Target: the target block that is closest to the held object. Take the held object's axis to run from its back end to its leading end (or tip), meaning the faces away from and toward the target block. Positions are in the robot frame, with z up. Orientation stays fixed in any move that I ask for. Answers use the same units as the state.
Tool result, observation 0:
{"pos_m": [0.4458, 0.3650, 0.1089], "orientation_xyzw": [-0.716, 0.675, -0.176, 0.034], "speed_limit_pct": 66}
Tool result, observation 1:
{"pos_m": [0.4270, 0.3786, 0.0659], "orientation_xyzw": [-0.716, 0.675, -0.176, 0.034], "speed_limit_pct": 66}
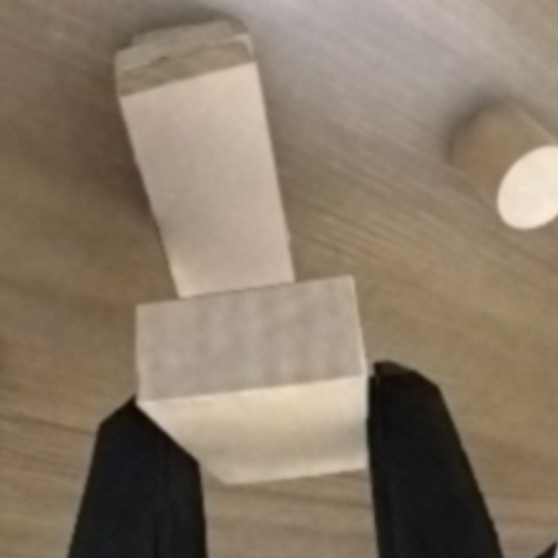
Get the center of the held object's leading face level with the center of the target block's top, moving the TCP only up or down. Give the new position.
[0.4270, 0.3786, 0.0170]
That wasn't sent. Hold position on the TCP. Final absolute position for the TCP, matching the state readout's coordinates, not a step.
[0.4270, 0.3786, 0.0659]
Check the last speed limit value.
66%
